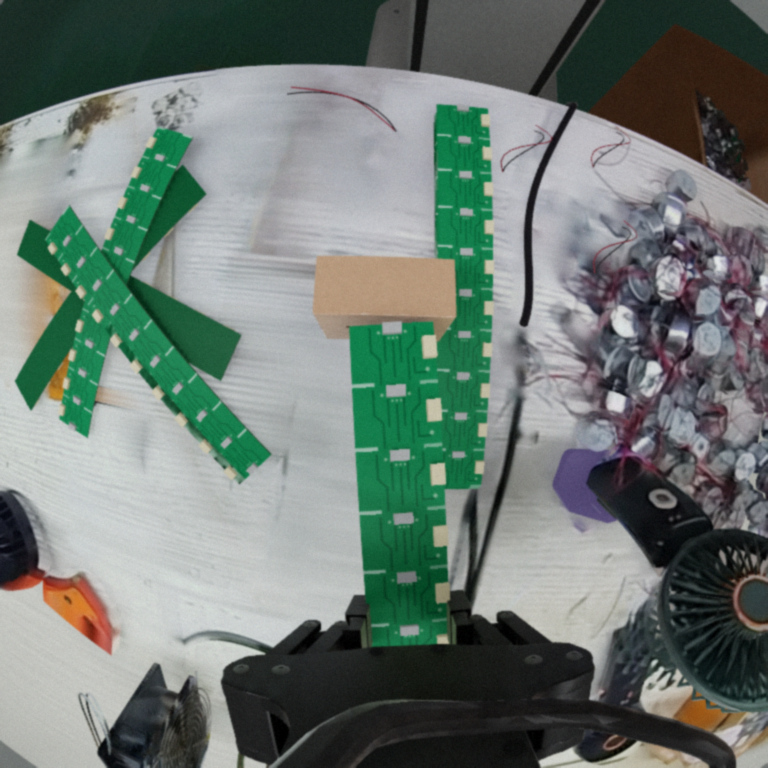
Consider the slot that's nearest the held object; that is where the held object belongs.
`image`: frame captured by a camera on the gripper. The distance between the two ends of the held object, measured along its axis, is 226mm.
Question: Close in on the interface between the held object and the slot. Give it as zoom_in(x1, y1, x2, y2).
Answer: zoom_in(160, 200, 560, 600)
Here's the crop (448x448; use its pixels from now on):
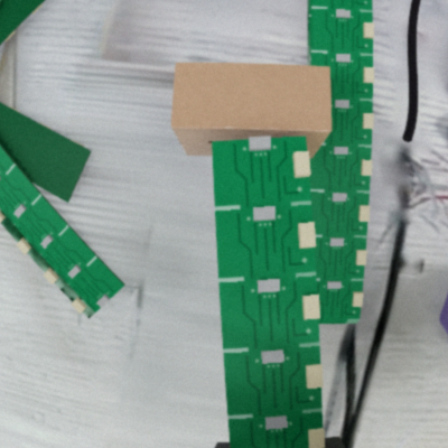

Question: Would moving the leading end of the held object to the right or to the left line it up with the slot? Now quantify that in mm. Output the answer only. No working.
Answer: 2 mm left

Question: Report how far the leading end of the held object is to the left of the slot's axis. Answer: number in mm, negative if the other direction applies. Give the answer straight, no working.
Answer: -2

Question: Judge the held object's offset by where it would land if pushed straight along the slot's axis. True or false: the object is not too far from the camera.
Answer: True

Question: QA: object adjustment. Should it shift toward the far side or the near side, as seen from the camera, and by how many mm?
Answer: Far side, 19 mm

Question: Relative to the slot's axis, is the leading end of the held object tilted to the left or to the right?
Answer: Left

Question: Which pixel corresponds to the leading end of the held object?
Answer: x=258, y=137

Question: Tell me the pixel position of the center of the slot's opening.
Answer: x=253, y=141

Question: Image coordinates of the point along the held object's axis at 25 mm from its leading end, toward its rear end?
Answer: x=264, y=214

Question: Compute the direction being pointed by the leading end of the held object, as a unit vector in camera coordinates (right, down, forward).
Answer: [-0.06, -0.99, 0.12]

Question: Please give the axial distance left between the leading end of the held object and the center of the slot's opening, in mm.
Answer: 4

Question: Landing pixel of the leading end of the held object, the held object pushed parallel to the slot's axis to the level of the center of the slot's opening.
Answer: x=259, y=126

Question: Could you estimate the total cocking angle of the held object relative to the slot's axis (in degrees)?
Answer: 5
